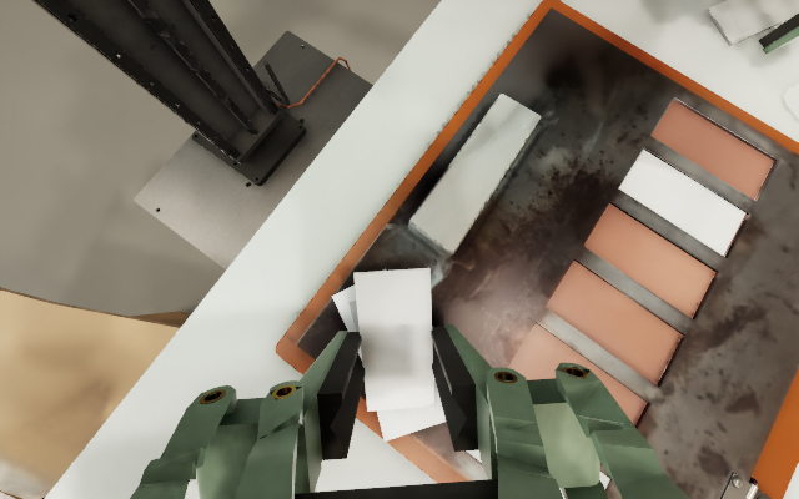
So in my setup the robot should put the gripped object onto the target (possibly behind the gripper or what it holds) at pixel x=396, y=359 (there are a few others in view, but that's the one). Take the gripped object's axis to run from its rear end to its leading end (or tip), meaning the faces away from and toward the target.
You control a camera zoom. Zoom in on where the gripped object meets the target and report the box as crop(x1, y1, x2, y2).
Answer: crop(210, 129, 580, 499)
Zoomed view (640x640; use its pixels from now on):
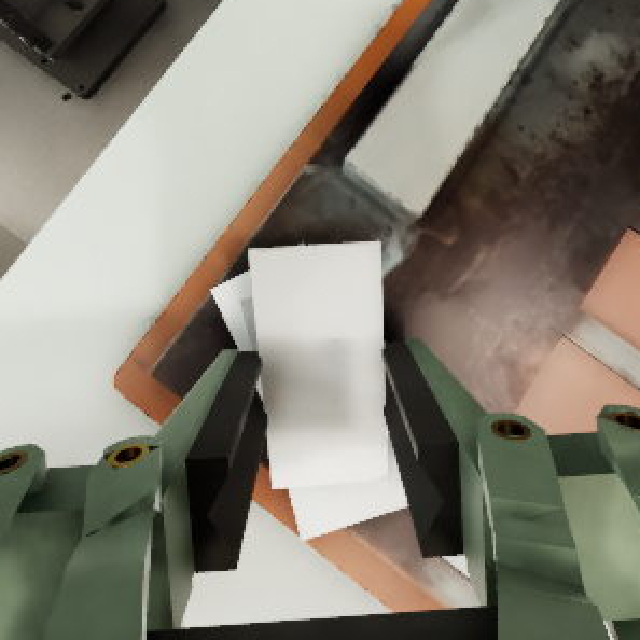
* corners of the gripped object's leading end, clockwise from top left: x=249, y=249, x=379, y=240, x=387, y=474, x=272, y=482
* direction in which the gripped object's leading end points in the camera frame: [-0.03, -0.22, 0.97]

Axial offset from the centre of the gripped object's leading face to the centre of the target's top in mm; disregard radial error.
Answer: Hard to tell when looking along the axis: probably 10 to 26 mm. A side view would help.
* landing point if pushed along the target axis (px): x=322, y=359

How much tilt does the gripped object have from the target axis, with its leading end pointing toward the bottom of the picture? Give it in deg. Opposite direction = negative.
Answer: -21.6

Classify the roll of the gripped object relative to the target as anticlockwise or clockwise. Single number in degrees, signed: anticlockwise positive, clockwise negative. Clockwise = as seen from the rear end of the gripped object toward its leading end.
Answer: -12.3

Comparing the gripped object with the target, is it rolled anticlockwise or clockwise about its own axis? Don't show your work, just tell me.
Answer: clockwise

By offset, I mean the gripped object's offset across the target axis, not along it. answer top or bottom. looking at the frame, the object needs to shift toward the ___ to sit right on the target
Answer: bottom

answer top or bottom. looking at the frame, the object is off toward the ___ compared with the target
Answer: top

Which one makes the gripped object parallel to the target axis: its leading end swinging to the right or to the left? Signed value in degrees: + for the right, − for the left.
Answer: 0.8

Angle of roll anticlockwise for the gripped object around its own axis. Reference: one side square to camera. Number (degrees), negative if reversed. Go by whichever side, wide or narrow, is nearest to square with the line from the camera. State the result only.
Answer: 1.8
